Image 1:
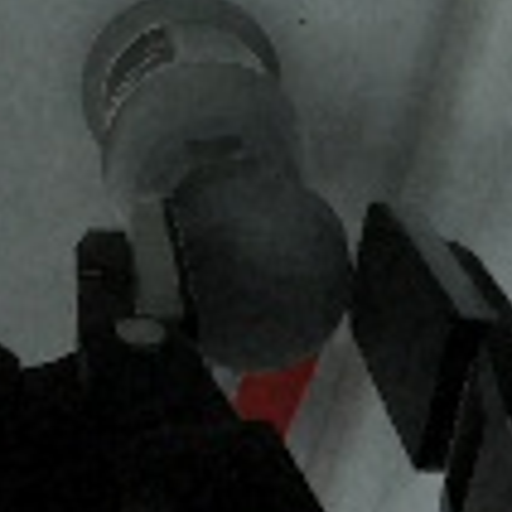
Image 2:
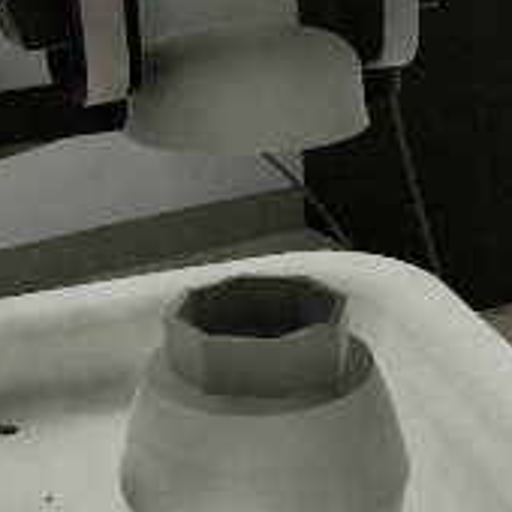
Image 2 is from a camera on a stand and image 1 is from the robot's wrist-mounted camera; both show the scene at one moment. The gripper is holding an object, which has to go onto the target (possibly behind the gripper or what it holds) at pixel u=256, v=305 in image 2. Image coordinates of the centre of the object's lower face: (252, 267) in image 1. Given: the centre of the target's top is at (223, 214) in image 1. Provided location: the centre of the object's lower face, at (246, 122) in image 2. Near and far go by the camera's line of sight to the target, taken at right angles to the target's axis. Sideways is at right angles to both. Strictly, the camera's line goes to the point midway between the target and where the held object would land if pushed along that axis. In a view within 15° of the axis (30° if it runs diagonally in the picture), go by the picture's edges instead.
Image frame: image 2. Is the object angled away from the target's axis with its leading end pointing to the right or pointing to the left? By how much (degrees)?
1 degree left
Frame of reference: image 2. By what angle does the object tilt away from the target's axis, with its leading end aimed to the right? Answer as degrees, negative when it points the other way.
-1
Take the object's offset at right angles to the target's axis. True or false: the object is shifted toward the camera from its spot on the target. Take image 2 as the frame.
False
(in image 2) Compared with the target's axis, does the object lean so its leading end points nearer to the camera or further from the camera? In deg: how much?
0 degrees
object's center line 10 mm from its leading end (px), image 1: (264, 299)
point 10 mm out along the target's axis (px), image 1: (232, 240)
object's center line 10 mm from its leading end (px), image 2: (242, 42)
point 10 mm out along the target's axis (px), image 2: (252, 232)
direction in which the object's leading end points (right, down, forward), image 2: [0.07, 0.87, 0.50]
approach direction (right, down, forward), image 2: [0.08, 0.87, 0.49]
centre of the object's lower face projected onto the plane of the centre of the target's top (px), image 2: (256, 298)
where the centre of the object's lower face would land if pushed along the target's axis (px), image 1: (230, 203)
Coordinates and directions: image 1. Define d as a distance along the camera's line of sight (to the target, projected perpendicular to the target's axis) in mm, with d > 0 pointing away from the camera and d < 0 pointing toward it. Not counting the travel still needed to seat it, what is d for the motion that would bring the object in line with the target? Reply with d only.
1.7
